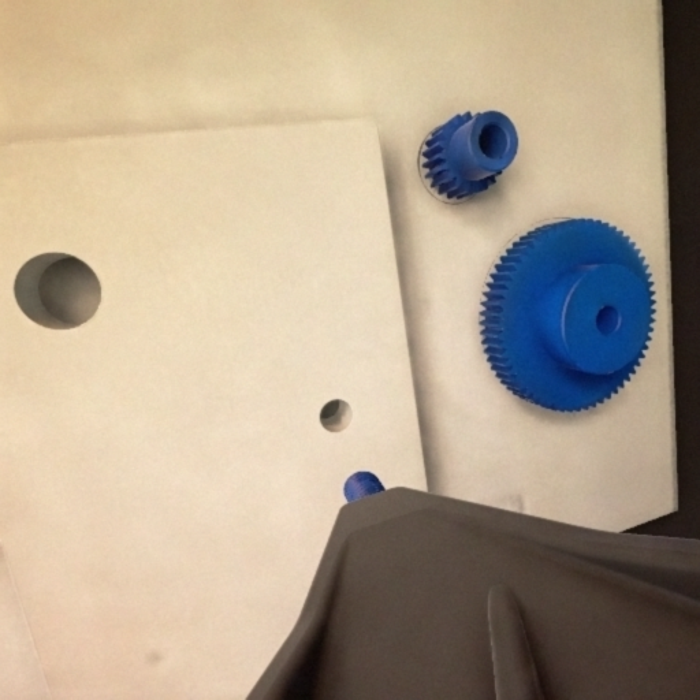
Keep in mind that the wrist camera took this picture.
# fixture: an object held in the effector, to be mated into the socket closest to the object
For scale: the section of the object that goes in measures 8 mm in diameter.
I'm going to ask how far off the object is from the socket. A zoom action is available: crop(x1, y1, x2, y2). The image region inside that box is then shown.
crop(240, 340, 410, 510)
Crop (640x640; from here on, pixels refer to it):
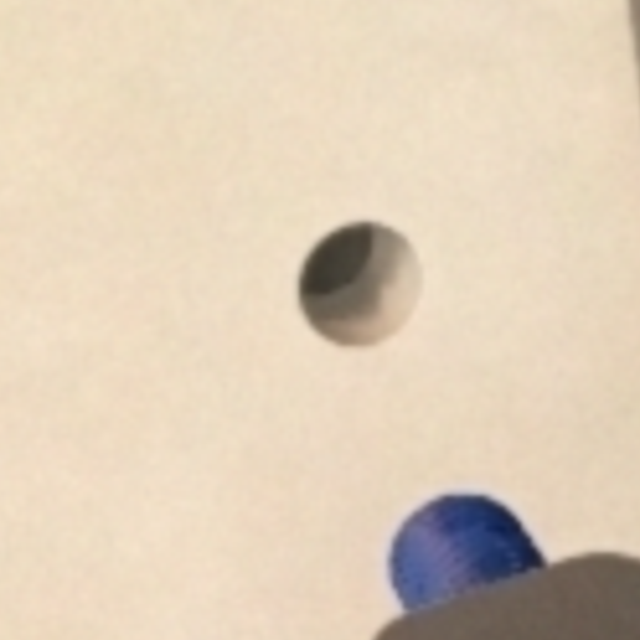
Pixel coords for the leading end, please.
(456, 554)
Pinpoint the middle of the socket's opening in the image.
(362, 285)
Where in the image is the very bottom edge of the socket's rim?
(362, 346)
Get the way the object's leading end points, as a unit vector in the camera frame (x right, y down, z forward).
[-0.24, -0.15, 0.96]
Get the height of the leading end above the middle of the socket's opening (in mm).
26.4 mm
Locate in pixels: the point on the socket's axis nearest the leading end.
(480, 412)
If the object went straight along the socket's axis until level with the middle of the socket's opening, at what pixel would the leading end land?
(344, 400)
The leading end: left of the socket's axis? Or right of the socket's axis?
Left
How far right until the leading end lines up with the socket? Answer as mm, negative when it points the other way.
1.4
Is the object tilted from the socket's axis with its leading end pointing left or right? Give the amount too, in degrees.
Right, 3 degrees
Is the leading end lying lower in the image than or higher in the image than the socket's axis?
Lower
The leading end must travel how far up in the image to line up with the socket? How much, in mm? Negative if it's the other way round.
8.4
